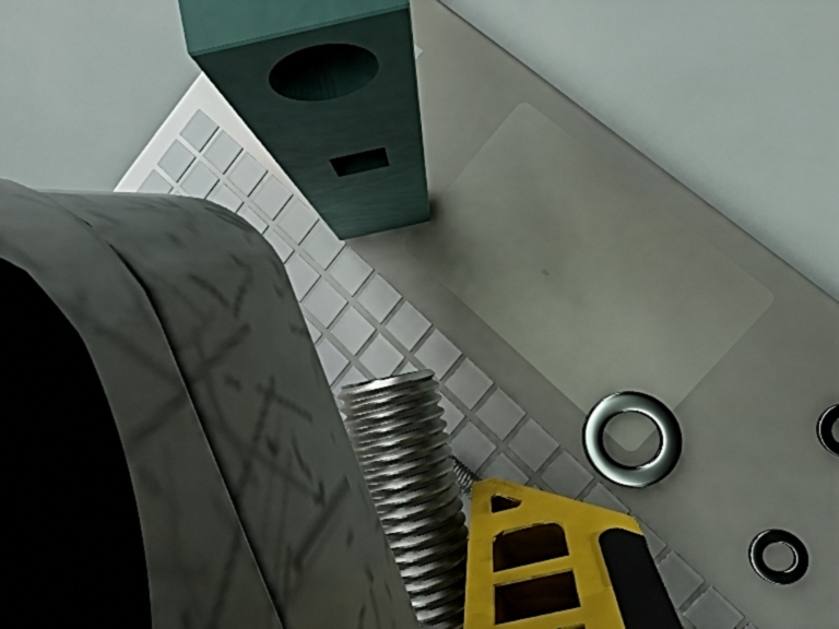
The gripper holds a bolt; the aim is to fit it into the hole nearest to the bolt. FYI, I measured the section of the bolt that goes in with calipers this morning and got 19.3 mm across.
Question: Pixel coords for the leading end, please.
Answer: (385, 377)
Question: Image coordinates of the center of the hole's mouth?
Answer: (324, 74)
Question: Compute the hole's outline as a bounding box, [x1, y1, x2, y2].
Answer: [268, 43, 378, 100]
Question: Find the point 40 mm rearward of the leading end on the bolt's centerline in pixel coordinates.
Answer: (426, 591)
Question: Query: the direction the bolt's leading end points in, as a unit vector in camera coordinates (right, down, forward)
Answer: [-0.19, -0.98, 0.08]
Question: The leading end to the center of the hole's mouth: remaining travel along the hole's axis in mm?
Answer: 62 mm
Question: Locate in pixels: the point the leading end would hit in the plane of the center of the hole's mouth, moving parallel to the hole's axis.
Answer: (322, 67)
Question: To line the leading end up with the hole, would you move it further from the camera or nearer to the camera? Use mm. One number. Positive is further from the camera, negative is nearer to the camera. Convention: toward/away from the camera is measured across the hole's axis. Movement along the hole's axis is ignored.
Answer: 3
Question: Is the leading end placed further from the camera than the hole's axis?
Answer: No
